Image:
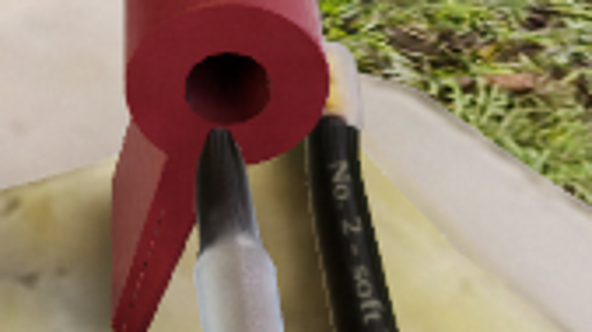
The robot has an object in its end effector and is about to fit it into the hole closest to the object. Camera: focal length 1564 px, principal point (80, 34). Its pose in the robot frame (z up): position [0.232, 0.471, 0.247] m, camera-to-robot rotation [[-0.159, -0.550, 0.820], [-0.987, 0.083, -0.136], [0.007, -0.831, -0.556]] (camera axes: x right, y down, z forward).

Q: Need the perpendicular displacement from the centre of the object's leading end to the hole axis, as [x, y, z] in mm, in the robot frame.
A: [-0.2, -1.3, 2.2]

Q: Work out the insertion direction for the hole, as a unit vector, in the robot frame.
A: [0.98, -0.18, 0.00]

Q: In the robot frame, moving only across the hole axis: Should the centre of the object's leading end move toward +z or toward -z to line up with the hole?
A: +z

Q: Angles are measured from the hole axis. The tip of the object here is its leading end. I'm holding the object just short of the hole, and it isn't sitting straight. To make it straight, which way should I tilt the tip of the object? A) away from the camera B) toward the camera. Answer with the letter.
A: A

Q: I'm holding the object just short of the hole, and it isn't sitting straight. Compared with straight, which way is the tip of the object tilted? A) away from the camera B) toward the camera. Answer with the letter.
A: B

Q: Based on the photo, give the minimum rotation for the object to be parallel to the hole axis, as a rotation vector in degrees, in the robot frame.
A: [2, 9, -2]

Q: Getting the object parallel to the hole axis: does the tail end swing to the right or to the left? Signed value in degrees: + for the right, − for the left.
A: 0

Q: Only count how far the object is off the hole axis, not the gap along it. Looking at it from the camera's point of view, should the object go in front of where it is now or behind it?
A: front

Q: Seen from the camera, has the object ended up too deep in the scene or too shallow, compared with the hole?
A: Too deep

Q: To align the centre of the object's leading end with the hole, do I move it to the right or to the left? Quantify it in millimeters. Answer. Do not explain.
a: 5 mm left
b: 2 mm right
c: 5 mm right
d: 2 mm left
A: b

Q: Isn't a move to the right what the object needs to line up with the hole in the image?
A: Yes

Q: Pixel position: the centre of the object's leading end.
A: (219, 134)

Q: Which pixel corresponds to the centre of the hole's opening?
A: (227, 89)

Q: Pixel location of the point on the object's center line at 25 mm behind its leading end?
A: (234, 280)

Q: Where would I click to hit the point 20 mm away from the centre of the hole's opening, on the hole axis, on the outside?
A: (236, 180)

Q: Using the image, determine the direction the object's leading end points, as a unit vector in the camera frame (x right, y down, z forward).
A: [-0.01, -0.68, 0.73]

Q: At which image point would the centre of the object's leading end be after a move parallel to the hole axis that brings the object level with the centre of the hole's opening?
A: (216, 102)
